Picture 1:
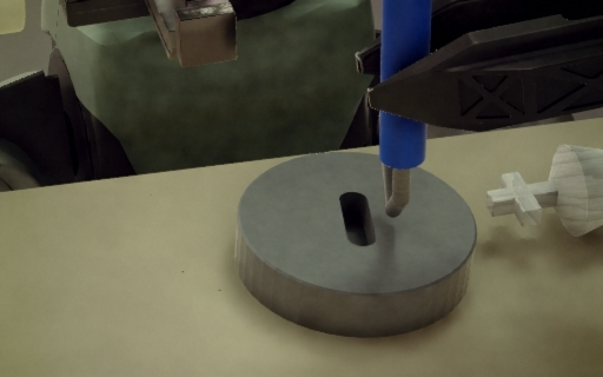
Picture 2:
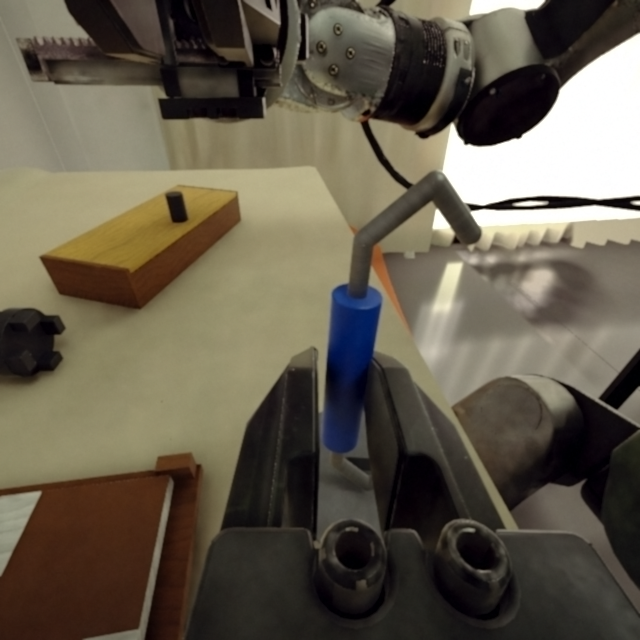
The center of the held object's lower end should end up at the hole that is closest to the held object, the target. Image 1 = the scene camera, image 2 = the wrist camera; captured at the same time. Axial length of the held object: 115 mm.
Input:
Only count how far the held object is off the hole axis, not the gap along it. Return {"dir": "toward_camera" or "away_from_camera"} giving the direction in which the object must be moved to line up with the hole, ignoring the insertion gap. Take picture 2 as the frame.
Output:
{"dir": "away_from_camera"}
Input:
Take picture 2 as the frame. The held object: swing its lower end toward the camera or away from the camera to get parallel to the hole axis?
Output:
Away
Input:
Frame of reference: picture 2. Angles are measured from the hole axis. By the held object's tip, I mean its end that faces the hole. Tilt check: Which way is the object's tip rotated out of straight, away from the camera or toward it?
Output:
The tip is rotated 5° toward the camera.
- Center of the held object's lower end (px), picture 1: (393, 216)
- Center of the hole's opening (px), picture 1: (357, 218)
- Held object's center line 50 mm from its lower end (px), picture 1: (396, 69)
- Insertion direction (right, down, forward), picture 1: [-0.07, 0.81, 0.58]
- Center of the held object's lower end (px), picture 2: (366, 487)
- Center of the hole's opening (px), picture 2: (372, 468)
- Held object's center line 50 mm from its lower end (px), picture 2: (387, 397)
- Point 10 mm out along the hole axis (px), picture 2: (375, 455)
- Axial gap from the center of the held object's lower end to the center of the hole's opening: 3 mm
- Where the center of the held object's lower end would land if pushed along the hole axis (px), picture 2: (366, 491)
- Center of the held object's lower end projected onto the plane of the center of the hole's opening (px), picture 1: (391, 224)
